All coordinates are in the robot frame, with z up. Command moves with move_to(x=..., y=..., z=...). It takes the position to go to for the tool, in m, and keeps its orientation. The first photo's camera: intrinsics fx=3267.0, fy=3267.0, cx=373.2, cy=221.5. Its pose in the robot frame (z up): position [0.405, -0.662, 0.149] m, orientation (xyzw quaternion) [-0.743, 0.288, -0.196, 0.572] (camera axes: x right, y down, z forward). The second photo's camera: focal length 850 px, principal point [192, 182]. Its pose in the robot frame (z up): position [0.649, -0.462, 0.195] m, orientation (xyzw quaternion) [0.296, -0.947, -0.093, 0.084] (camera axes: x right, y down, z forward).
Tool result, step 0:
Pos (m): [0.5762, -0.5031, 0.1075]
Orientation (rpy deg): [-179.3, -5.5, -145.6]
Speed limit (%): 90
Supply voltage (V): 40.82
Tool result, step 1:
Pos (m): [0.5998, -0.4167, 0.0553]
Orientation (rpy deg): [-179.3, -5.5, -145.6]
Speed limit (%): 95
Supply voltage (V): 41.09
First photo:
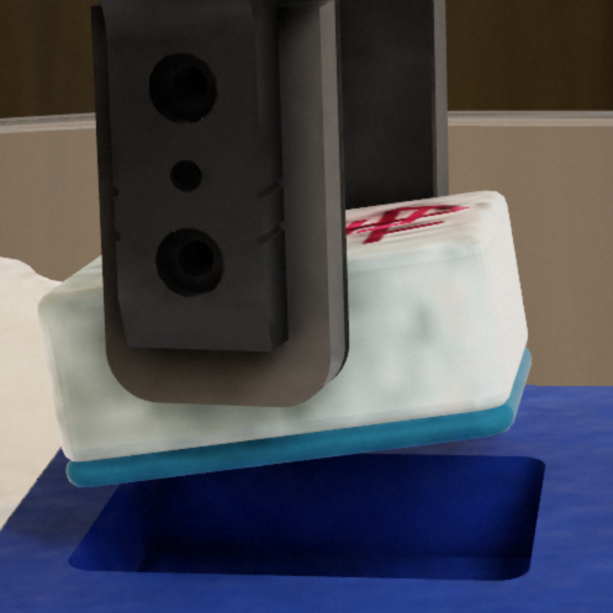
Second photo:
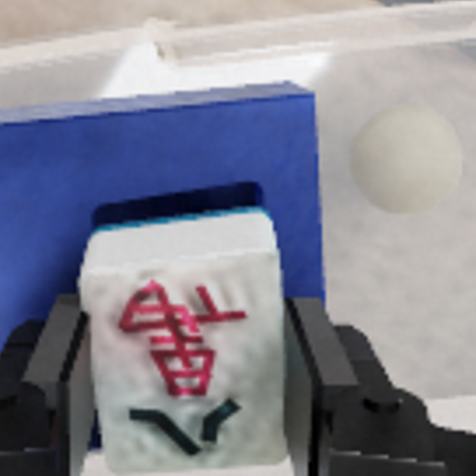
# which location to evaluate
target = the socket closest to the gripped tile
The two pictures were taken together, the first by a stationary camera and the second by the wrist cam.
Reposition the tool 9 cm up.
move_to(x=0.5998, y=-0.4167, z=0.1453)

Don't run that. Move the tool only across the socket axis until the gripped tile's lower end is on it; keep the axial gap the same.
move_to(x=0.5996, y=-0.4172, z=0.0553)
